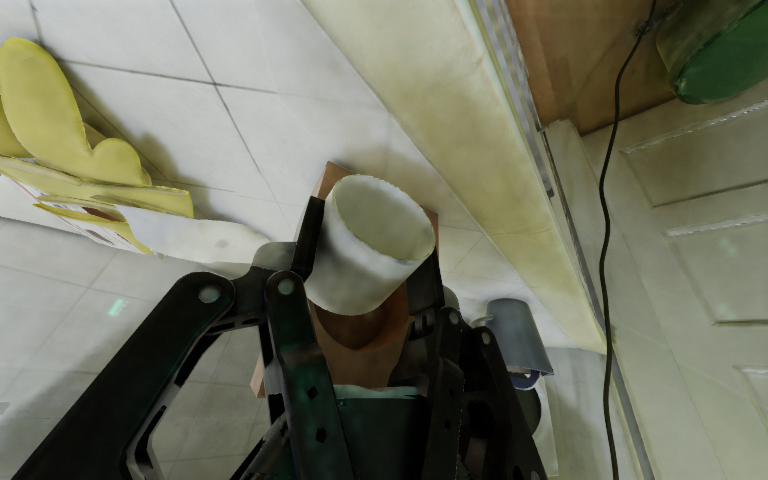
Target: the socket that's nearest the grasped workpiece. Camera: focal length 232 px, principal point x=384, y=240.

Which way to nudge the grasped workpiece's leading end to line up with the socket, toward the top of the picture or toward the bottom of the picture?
down

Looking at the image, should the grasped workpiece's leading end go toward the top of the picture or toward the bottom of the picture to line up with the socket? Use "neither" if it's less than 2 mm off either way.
down

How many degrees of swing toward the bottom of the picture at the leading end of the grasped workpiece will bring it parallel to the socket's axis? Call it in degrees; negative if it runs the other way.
-10

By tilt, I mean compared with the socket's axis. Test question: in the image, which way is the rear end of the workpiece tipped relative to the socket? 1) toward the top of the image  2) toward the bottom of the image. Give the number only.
1

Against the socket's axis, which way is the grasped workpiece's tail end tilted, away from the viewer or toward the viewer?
away

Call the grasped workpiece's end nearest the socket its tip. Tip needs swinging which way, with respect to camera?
Away from the camera.

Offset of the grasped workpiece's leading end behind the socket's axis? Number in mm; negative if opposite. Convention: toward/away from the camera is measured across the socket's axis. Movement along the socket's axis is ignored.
-9

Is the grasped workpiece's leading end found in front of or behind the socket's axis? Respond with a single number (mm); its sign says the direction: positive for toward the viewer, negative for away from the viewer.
9

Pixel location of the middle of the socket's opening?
x=366, y=297

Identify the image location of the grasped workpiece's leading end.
x=343, y=269

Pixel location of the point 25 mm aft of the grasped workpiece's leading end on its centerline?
x=362, y=247

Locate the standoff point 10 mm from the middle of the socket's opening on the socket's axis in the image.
x=374, y=295

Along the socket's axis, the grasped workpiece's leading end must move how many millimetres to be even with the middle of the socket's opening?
7 mm

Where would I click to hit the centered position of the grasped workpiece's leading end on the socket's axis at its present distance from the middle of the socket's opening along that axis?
x=371, y=295

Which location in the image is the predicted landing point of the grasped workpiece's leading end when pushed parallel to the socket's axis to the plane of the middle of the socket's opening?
x=339, y=272
